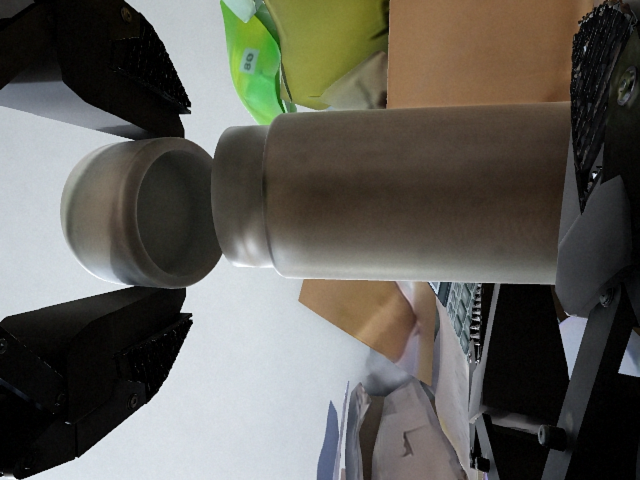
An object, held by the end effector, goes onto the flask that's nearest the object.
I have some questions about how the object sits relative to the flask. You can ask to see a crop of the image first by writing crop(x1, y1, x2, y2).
crop(10, 20, 350, 360)
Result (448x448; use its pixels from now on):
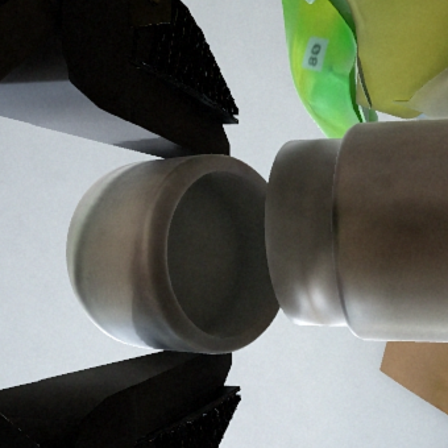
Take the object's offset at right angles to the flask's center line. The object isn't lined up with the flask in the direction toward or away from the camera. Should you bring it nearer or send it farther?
Nearer
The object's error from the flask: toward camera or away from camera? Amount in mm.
Away from camera, 4.1 mm.
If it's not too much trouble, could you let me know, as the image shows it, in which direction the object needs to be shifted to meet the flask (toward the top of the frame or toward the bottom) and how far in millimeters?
Toward the top of the frame, 6.1 mm
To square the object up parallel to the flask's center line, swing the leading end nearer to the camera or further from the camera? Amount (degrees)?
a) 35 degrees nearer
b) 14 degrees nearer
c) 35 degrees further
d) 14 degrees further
d
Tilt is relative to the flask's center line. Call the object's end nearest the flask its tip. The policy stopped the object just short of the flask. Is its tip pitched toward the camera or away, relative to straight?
Its tip is pitched toward the camera.
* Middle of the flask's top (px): [301, 234]
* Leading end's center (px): [235, 255]
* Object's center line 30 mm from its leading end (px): [164, 255]
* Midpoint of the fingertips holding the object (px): [233, 255]
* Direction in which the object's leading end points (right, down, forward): [0.92, 0.03, -0.38]
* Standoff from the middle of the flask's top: 23.3 mm
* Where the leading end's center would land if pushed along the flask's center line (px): [306, 254]
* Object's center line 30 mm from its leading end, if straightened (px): [147, 255]
